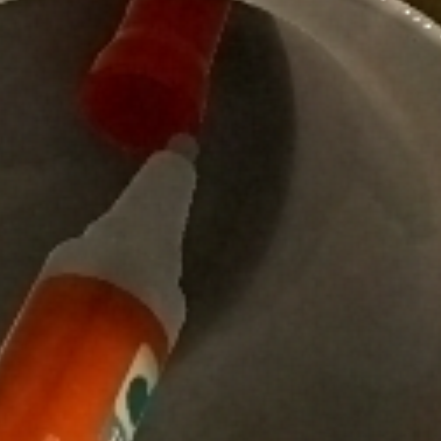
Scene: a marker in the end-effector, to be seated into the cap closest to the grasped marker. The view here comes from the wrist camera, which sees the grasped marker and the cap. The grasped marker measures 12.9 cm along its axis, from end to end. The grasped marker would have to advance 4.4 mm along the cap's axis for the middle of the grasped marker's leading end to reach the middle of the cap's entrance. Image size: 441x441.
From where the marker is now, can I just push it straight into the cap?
Not yet. Swing the marker's back end 4 degrees to the right, pivoting on its leading end. Move the marker 6.6 mm to the left and 2.9 mm away from the viewer. Then slide it straight in.
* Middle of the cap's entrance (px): (139,110)
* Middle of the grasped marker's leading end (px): (186,140)
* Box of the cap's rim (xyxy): [89, 72, 189, 147]
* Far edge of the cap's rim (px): (127,142)
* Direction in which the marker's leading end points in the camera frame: [0.37, -0.64, 0.67]
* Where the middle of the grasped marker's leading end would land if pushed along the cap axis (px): (195,115)
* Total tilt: 4 degrees
